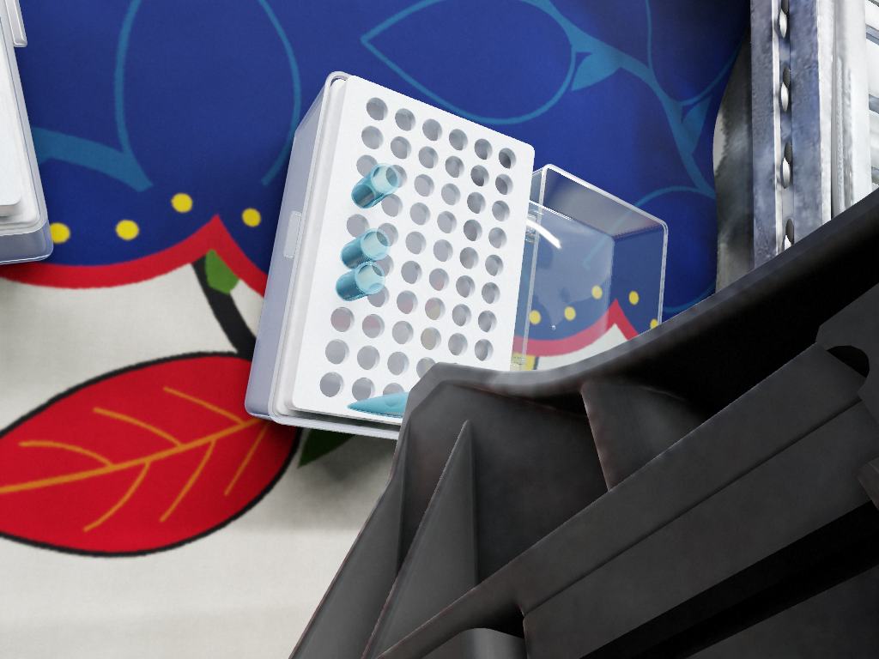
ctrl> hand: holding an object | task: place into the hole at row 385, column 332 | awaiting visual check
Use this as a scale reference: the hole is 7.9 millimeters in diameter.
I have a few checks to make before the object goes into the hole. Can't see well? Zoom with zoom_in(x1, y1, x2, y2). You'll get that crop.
zoom_in(300, 340, 410, 450)
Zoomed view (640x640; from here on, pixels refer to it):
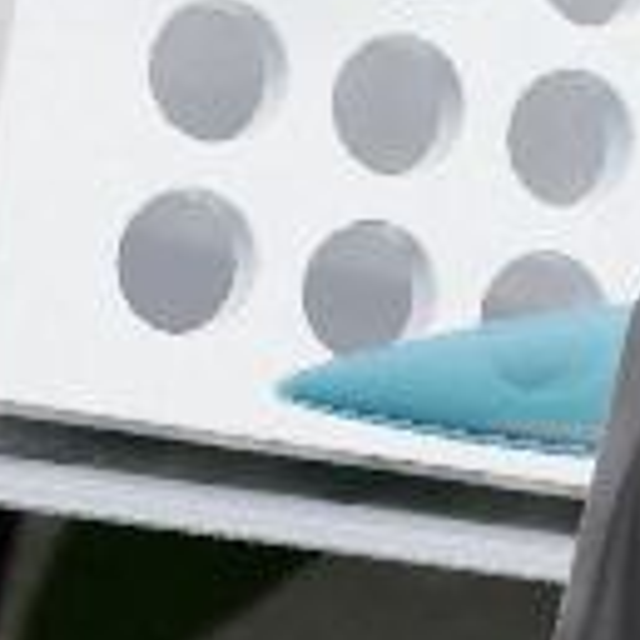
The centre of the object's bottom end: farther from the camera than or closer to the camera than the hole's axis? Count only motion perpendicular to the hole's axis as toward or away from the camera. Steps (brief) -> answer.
Leading end at (286, 388), hole at (188, 263)
Gap along the axis ≈ 3.4 mm
Pushed straight in, it lands at (265, 387)
Its miss has a component of 77.1 px farther from the camera
Scale that way ≈ 17.72 px/mm
Offset = 77.1 / 17.72 = 4.4 mm
So: Farther
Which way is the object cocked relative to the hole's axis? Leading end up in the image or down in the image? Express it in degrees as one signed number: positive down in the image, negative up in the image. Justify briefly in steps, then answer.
Leading end at (286, 388)
30 mm back along its center line: (509, 384)
If it were straight, that would be at (503, 395)
The difference has a component of 11.1 px up in the image
At about 21.88 px/mm, that's 11.1 / 21.88 = 0.5 mm
Its rear end leans asin(0.5 / 30) = 1° that way, so its leading end points down in the image
So: 1
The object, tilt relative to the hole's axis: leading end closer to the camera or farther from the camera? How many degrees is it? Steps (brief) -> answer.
If it were straight, the object would be seen about 19° from end-on
It's seen about 20° from end-on
Its rear end leans 20 - 19 = 1° farther from the camera, so its leading end points closer to the camera
So: 1 degree closer
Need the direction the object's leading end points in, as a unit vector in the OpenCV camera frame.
[-0.47, 0.11, 0.88]
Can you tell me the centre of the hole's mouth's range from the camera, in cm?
20.3 cm
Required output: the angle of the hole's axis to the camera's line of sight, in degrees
18
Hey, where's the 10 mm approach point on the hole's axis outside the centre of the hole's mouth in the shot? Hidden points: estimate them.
(249, 260)
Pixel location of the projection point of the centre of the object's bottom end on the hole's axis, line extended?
(208, 262)
